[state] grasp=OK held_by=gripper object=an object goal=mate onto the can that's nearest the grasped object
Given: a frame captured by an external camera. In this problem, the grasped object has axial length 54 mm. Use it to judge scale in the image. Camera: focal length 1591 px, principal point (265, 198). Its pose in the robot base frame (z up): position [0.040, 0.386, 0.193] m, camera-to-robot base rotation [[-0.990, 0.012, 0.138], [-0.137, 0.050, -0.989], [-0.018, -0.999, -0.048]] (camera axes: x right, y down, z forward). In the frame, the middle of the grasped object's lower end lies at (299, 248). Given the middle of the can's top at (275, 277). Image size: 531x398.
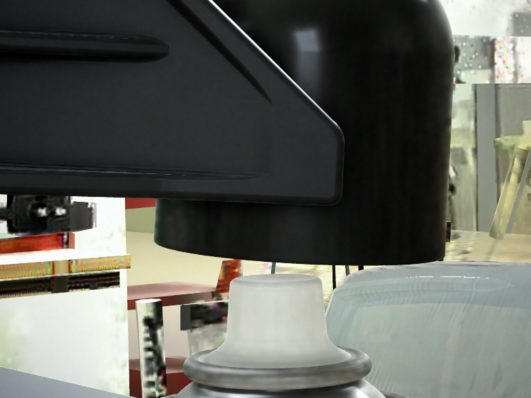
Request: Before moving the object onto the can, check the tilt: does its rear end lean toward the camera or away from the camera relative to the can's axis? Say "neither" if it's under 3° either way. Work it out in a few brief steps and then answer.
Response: If it were straight, the object would be seen about 85° from end-on
It's seen about 84° from end-on
Its rear end leans 85 - 84 = 1° toward the camera, so its lower end points away from the camera
Final answer: neither
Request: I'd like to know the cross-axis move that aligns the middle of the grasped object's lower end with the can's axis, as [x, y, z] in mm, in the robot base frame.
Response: [3.2, 9.3, 0.0]
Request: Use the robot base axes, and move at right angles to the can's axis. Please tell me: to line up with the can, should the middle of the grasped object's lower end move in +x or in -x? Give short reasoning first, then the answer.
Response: Move right ≈ -4.3 mm, along [-0.99, -0.12, 0.00]
Move away from the camera ≈ -8.9 mm, along [0.12, -0.99, 0.00]
x: -4.3 × -0.99 + -8.9 × 0.12 = 3.2 mm
Final answer: +x
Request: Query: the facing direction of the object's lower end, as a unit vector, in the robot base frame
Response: [0.07, -0.01, -1.00]
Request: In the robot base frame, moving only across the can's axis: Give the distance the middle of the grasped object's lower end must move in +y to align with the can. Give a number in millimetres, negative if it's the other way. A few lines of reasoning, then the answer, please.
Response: Move right ≈ -4.3 mm, along [-0.99, -0.12, 0.00]
Move away from the camera ≈ -8.9 mm, along [0.12, -0.99, 0.00]
y: -4.3 × -0.12 + -8.9 × -0.99 = 9.3 mm
Final answer: 9.3
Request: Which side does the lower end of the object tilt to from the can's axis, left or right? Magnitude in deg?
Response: Left, 4°
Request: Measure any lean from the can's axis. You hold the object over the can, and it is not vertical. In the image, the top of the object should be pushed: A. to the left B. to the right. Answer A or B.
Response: A
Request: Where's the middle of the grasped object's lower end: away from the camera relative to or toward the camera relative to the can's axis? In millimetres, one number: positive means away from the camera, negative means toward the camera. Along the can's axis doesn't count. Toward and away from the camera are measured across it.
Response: 8.9
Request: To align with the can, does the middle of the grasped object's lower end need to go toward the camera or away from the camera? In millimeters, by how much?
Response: Toward, 8.9 mm
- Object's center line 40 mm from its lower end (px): (310, 24)
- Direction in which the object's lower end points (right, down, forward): [-0.05, 1.00, 0.07]
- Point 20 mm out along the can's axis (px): (273, 162)
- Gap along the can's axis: 4.3 mm
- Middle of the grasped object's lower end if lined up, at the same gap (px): (274, 252)
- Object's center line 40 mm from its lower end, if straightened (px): (295, 24)
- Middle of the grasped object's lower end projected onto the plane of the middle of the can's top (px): (299, 272)
